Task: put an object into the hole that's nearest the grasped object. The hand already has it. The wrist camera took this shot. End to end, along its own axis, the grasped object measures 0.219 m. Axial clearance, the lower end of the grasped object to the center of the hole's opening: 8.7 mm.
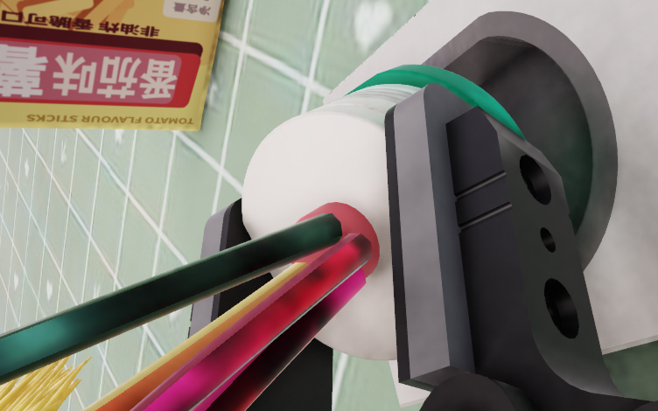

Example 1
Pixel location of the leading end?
[424, 184]
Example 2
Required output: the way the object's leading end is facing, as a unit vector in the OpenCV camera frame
[0.49, -0.27, 0.83]
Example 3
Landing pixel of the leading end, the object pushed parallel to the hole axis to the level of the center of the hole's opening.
[460, 183]
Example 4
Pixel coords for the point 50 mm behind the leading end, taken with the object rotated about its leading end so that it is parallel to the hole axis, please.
[127, 194]
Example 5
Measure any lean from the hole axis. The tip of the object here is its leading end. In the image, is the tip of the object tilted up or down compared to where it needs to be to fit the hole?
up
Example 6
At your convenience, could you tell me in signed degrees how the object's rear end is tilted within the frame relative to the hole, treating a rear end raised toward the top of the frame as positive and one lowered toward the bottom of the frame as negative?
-17°
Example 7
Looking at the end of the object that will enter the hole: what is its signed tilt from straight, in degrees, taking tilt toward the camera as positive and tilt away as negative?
-19°
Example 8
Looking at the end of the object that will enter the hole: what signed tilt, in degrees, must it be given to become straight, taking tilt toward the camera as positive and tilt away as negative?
19°
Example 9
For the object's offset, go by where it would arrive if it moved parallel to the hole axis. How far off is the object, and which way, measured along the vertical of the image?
4 mm toward the bottom
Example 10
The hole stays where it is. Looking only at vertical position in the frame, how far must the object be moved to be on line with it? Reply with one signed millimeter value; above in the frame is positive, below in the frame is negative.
+4 mm
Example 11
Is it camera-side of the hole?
No.
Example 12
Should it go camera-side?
Yes.
